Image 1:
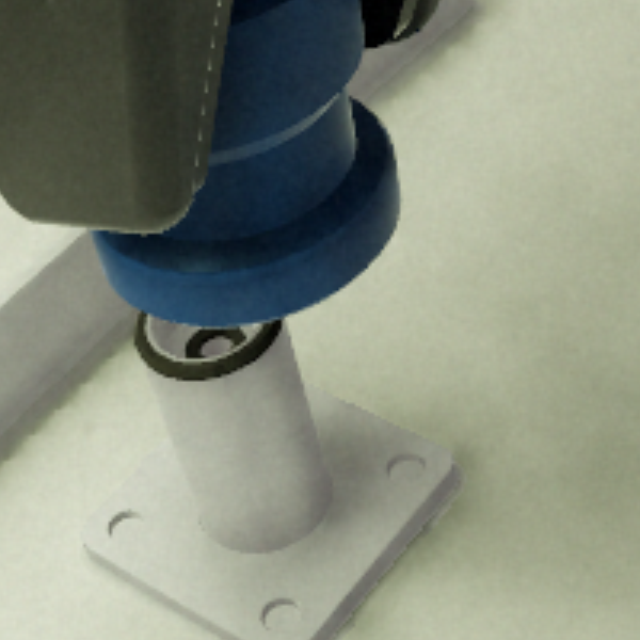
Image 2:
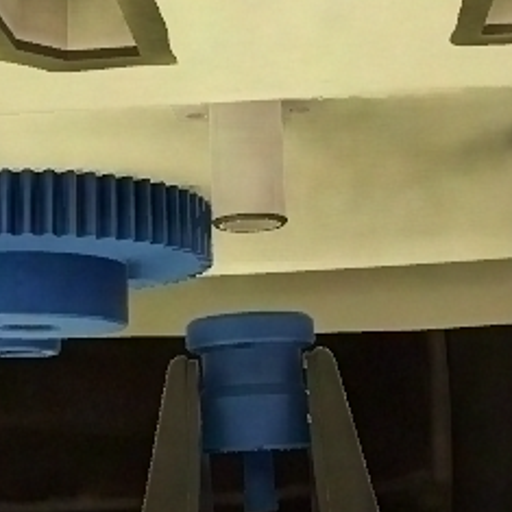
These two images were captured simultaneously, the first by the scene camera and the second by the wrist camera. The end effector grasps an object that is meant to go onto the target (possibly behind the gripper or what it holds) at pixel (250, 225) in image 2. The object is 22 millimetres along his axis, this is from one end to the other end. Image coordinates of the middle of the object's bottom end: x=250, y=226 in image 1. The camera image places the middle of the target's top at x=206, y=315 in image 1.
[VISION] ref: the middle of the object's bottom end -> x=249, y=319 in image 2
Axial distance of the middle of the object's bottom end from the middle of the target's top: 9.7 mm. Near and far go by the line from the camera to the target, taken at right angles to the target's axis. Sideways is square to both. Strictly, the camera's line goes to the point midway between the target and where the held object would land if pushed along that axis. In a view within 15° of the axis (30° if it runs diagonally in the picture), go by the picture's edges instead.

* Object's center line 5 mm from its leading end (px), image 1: x=230, y=139
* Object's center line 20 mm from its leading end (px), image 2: x=259, y=492
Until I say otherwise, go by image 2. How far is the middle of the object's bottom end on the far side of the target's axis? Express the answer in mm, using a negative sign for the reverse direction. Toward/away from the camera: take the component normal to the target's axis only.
7
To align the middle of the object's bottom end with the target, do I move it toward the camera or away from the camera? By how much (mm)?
Toward, 7 mm
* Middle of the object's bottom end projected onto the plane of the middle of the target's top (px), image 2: x=245, y=237
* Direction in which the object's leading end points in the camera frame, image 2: [-0.05, -0.95, 0.30]
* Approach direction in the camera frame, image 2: [-0.03, -0.96, 0.28]
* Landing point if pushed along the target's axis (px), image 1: x=288, y=371
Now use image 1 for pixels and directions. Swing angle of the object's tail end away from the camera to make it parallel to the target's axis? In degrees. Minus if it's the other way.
-1
